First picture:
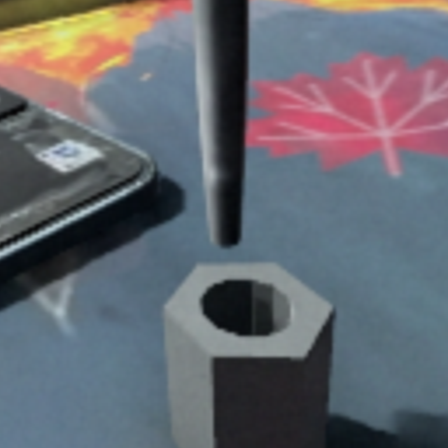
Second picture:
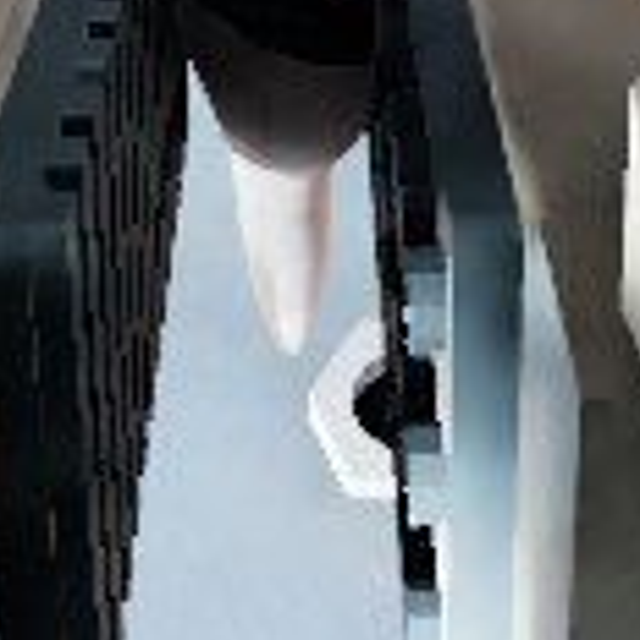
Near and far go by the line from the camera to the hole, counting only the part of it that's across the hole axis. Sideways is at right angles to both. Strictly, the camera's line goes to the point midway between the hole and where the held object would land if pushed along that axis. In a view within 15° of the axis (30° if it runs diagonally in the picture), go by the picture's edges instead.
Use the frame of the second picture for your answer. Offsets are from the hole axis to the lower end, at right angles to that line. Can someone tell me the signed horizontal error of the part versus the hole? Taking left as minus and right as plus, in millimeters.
-10 mm
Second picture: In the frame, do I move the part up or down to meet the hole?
down
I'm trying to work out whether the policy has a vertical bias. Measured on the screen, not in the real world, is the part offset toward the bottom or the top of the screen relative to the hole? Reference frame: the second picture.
Top
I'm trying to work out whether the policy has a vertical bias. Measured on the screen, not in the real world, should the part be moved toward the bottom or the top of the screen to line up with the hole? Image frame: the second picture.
Bottom
